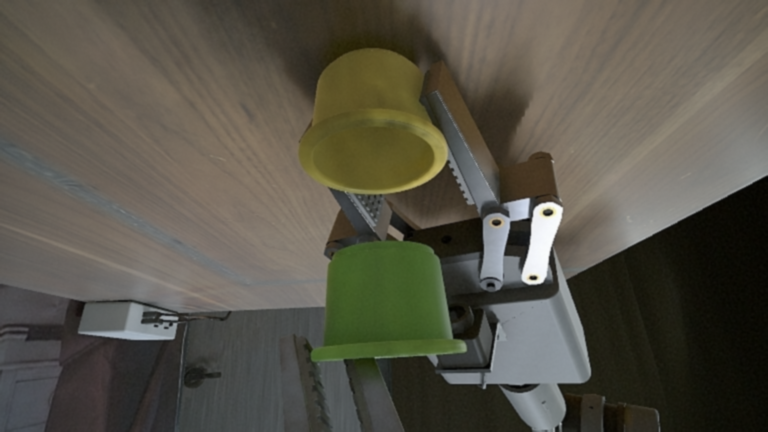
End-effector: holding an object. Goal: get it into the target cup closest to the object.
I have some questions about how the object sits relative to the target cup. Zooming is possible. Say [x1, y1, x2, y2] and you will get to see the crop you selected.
[180, 22, 590, 432]
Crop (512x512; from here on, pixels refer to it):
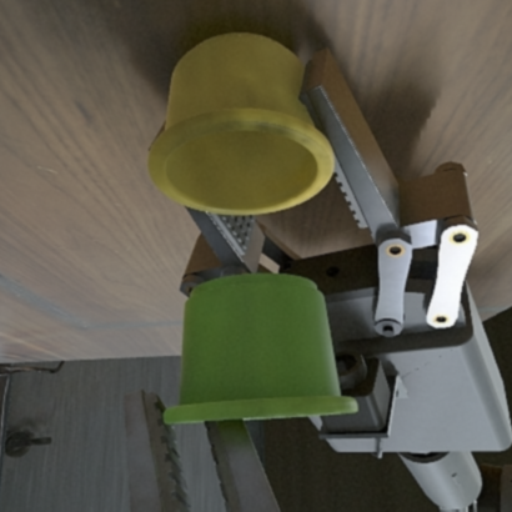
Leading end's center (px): (253, 291)
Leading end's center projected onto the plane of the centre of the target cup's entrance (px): (249, 189)
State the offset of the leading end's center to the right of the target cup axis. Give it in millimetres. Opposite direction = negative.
2.3
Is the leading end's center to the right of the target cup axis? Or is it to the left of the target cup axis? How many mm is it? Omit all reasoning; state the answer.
Right, 2.3 mm
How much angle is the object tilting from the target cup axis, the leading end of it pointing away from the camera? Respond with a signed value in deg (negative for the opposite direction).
-1
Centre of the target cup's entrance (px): (241, 176)
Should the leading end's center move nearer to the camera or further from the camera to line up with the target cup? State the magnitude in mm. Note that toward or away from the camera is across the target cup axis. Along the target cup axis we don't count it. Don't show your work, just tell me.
Nearer, 8.6 mm
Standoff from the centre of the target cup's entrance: 33.2 mm
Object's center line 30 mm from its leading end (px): (260, 401)
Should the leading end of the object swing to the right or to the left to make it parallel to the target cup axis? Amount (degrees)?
Right, 1°
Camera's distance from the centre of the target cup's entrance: 14.2 cm
